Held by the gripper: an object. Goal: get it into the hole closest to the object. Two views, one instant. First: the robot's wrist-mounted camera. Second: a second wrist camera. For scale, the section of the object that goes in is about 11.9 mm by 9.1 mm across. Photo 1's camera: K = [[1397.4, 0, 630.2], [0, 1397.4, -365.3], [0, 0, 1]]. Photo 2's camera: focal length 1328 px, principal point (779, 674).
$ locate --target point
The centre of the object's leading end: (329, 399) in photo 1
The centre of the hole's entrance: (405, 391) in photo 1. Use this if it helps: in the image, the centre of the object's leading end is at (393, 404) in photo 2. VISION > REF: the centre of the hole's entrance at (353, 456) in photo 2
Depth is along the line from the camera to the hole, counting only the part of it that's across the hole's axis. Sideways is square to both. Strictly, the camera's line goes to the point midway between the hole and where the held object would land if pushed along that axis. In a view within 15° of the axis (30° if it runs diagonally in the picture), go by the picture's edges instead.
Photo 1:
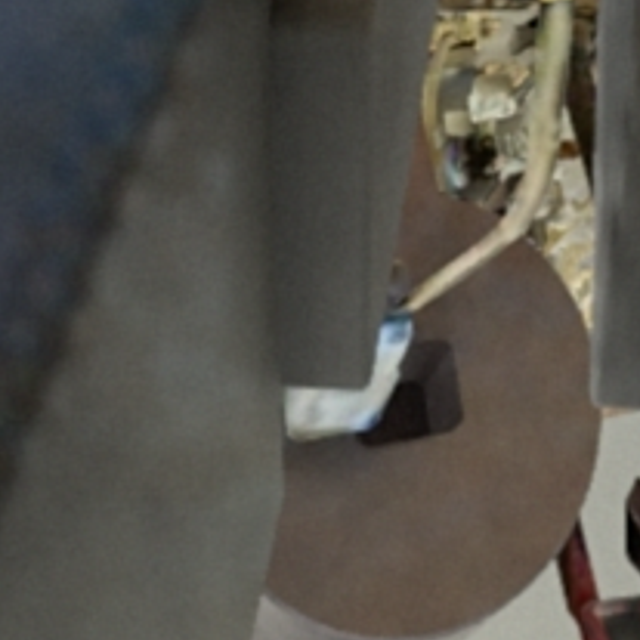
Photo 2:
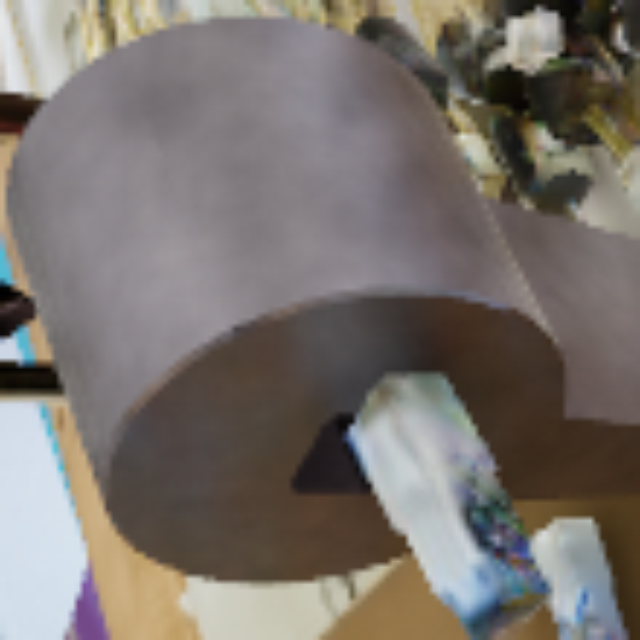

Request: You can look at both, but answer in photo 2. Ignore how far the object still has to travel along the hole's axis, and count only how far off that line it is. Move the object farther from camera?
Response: Yes
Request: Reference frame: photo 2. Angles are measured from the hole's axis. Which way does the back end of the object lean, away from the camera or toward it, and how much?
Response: Away from the camera, 2 degrees.
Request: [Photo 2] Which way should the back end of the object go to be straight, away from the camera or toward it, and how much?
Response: Toward the camera, 2 degrees.
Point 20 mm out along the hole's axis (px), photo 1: (440, 339)
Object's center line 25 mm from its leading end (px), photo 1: (358, 311)
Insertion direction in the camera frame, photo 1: [-0.32, 0.67, 0.67]
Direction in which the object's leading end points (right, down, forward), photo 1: [-0.27, 0.74, 0.61]
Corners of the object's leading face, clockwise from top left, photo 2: (377, 369), (447, 369), (407, 437), (339, 440)
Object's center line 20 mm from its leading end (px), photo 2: (474, 545)
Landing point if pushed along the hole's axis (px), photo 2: (391, 400)
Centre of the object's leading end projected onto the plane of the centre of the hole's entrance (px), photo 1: (328, 400)
